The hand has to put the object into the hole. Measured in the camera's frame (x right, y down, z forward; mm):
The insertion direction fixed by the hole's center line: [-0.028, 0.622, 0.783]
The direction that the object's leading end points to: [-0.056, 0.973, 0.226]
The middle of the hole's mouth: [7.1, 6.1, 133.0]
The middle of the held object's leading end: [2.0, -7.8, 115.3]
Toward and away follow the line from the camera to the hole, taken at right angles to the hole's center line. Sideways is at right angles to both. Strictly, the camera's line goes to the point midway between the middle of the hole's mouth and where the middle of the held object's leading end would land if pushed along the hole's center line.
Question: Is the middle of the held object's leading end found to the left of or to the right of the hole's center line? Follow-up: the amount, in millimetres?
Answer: 5.7 mm left
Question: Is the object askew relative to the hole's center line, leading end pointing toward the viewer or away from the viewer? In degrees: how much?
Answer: 38 deg toward
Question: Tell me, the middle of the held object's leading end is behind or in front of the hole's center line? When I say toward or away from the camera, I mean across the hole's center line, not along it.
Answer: in front
